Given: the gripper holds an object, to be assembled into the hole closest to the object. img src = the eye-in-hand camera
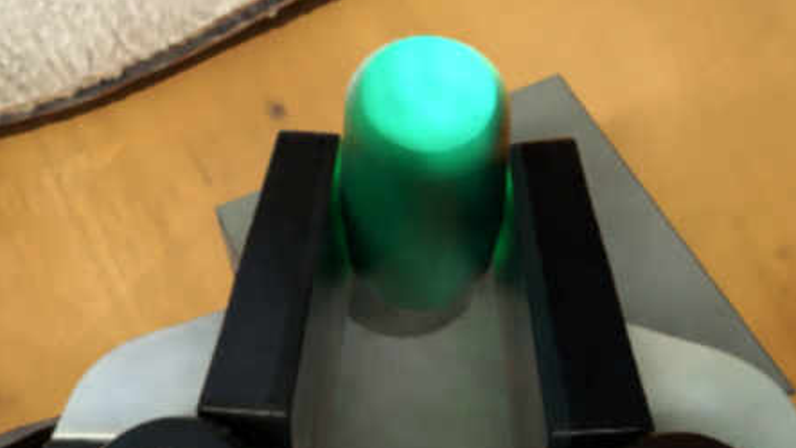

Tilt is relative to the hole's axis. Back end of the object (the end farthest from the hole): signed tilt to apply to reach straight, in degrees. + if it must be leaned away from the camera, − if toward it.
6°

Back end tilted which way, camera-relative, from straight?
Toward the camera.

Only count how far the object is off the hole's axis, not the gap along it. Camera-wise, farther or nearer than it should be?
Nearer

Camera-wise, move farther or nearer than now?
Farther

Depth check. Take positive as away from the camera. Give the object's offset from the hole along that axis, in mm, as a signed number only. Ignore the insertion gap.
-4.7

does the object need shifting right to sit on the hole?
no

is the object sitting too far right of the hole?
yes

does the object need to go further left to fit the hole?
yes
